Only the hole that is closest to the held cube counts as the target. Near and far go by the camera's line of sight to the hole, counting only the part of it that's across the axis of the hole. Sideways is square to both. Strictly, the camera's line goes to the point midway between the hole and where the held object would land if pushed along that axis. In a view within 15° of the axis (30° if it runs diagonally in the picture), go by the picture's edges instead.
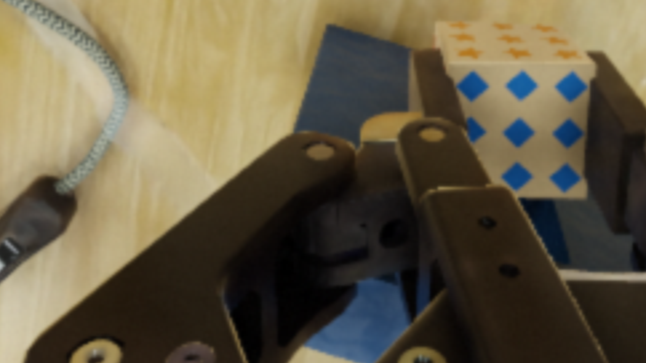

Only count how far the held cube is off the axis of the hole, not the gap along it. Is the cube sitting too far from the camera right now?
No

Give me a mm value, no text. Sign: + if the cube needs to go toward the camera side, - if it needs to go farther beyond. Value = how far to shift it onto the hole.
-9.9

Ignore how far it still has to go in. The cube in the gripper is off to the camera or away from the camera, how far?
To the camera, 9.9 mm.

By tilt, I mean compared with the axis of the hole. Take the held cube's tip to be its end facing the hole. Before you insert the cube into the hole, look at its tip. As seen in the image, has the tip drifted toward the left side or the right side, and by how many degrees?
The right side, 16 degrees

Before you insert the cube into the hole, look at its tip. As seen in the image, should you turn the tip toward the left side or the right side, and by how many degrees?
The left side, 16 degrees

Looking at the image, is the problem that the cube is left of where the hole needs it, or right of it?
It's left of it.

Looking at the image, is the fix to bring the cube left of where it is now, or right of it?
The fix is to bring it right.

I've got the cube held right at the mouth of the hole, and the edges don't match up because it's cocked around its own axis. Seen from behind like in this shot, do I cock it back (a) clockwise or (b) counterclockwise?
a

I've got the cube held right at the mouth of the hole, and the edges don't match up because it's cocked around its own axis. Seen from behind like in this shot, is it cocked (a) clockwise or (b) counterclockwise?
b

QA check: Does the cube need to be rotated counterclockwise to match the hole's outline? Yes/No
No

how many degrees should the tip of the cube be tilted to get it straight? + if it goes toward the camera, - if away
-3°

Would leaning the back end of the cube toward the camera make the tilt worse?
No
